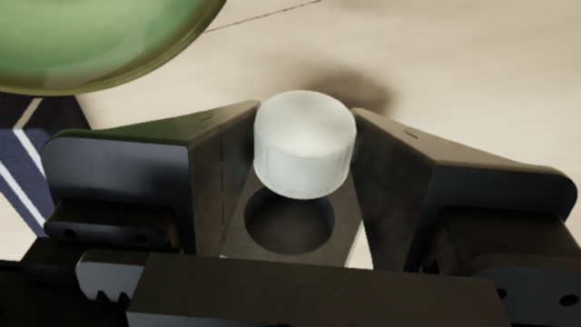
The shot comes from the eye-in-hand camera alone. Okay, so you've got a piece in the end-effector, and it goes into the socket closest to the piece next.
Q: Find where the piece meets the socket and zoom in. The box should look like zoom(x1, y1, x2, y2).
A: zoom(160, 40, 410, 290)
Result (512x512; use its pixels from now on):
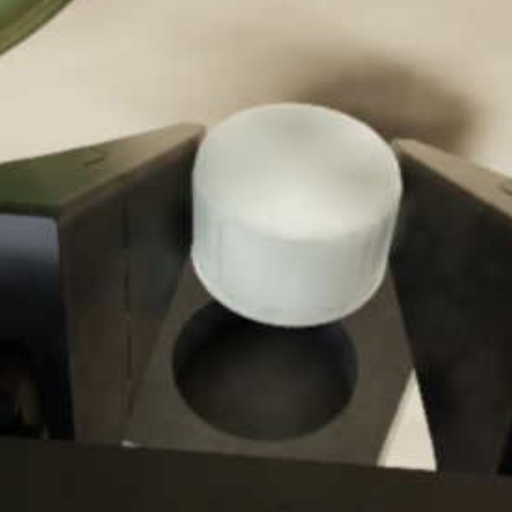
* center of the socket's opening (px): (265, 360)
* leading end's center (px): (289, 251)
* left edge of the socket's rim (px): (172, 351)
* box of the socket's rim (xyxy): [171, 289, 357, 441]
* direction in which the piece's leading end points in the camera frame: [-0.06, 0.68, 0.74]
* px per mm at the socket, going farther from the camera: 4.1
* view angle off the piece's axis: 43 degrees
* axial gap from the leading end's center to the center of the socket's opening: 33.1 mm
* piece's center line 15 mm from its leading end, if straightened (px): (295, 184)
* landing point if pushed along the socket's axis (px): (276, 369)

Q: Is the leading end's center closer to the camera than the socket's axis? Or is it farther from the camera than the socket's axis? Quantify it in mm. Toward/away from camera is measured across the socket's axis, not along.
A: closer, 2.0 mm

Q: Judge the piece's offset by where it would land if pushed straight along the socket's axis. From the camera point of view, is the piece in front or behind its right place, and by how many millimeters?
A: In front, 2.0 mm
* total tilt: 1 degree
